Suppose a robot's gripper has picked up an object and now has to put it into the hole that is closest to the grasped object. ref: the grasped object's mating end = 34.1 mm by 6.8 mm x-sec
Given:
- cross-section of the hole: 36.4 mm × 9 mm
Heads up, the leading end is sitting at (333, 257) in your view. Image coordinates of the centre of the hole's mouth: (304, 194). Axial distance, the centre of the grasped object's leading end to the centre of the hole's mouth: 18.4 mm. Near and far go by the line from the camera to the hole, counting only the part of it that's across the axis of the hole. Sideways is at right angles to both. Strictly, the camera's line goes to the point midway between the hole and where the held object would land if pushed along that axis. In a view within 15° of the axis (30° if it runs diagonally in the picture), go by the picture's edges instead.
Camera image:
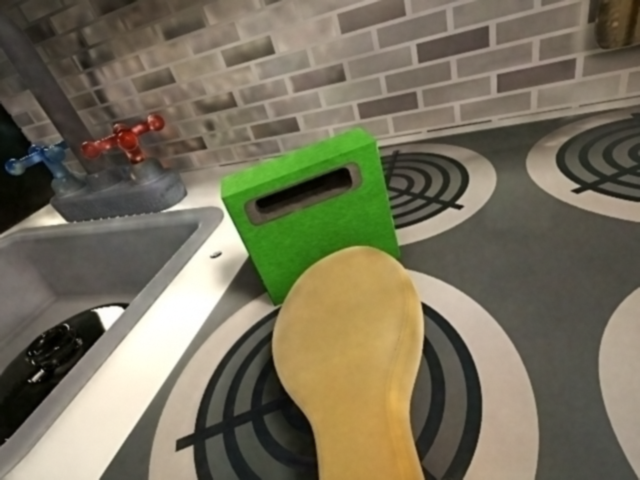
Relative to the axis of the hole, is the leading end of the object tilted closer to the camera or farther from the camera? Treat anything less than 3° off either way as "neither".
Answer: neither

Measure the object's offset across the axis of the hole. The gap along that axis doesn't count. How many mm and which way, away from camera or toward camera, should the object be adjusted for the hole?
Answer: 17.9 mm toward the camera.

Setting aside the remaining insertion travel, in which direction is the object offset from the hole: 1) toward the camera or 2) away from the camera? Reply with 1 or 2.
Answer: 2

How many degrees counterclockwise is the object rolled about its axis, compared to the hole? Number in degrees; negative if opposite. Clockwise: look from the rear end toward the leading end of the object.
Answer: 12.8

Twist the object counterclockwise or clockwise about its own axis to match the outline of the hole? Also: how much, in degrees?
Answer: Clockwise, 12.8°

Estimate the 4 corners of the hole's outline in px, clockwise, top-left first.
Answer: (252, 201), (348, 165), (353, 187), (261, 222)

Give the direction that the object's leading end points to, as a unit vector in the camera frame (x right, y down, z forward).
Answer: [-0.07, -0.56, 0.82]

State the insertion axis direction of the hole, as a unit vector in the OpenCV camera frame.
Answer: [-0.23, -0.49, 0.84]

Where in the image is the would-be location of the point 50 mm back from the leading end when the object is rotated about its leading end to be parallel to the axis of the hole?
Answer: (389, 372)

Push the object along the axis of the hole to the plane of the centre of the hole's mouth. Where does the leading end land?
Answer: (321, 232)
